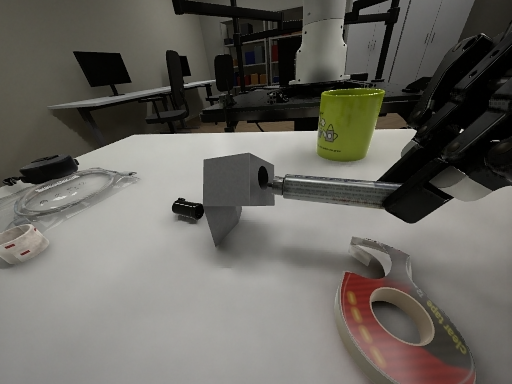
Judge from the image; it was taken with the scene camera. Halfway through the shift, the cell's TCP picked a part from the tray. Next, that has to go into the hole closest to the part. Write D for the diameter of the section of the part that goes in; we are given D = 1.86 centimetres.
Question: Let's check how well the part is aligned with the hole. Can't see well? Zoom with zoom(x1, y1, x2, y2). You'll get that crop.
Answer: zoom(210, 120, 360, 270)
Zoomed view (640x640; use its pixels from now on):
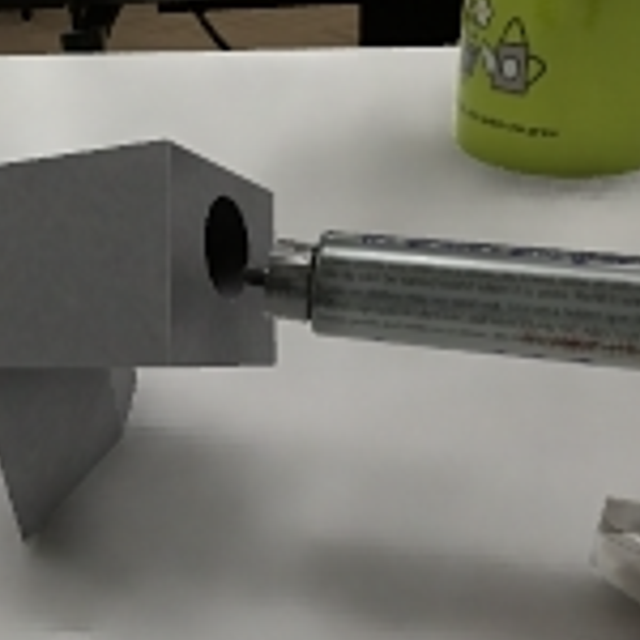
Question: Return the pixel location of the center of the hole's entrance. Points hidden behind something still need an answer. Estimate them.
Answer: (228, 248)
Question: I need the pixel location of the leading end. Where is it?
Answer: (241, 273)
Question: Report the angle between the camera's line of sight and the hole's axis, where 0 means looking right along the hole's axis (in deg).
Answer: 65
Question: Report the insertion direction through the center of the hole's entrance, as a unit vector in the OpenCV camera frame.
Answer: [-0.89, 0.03, 0.46]
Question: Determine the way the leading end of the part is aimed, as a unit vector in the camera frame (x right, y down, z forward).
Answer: [-0.97, -0.10, 0.22]
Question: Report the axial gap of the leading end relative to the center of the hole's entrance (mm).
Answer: 3.1
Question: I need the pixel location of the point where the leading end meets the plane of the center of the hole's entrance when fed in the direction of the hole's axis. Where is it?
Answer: (225, 274)
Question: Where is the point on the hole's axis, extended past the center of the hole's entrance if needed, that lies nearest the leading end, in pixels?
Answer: (243, 247)
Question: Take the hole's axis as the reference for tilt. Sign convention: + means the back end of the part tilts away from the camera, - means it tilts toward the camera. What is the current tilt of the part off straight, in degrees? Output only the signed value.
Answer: +14
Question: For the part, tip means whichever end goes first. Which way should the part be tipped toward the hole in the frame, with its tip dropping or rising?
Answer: dropping
